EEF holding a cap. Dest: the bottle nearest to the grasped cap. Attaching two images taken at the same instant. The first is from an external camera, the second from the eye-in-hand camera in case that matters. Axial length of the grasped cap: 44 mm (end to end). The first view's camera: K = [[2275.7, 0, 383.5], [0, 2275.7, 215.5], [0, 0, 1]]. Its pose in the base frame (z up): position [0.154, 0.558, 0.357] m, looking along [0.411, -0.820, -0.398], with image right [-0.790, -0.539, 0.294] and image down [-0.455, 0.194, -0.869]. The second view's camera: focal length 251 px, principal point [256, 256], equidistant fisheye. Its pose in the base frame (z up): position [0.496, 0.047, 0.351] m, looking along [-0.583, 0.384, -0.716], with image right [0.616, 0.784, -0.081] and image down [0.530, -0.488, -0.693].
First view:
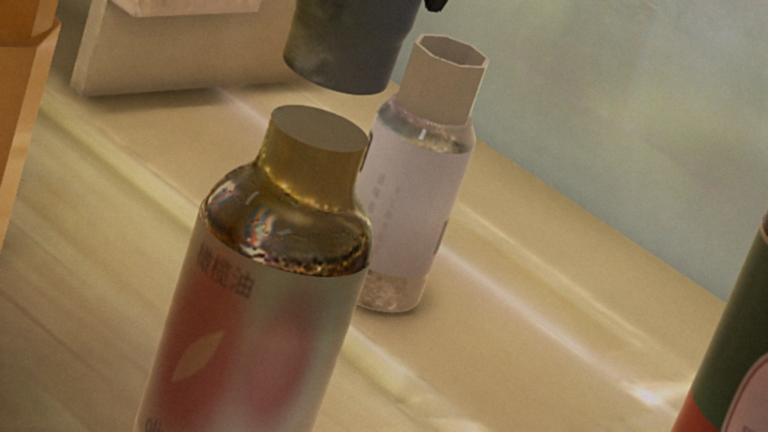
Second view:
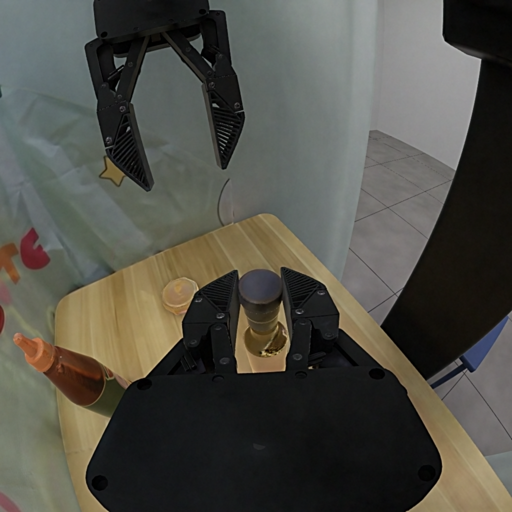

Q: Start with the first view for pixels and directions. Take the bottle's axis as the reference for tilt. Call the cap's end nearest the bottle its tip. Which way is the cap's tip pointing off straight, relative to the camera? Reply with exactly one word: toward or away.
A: away

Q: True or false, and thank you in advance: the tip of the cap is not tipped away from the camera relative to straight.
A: False

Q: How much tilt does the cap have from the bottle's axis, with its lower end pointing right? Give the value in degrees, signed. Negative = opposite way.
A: 0

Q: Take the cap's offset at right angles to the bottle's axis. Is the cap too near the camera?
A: No

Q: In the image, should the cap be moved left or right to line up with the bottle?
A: Right

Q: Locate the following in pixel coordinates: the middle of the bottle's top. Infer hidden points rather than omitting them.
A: [320, 128]

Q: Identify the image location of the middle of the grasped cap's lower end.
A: [334, 70]

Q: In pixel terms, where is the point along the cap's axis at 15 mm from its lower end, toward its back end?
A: [352, 14]

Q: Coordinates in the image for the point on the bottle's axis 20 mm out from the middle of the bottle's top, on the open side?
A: [343, 54]

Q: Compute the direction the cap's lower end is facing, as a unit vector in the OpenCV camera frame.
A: [-0.29, 0.86, 0.43]

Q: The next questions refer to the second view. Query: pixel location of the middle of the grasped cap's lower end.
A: [262, 318]

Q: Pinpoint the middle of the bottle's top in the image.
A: [263, 323]

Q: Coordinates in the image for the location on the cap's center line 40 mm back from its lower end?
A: [259, 289]

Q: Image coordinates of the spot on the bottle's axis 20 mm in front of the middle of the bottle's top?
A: [262, 311]

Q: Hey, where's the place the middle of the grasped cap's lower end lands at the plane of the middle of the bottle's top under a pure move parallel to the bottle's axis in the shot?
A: [263, 325]

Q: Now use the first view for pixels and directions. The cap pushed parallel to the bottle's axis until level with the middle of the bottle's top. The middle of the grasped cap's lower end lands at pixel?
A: [318, 122]
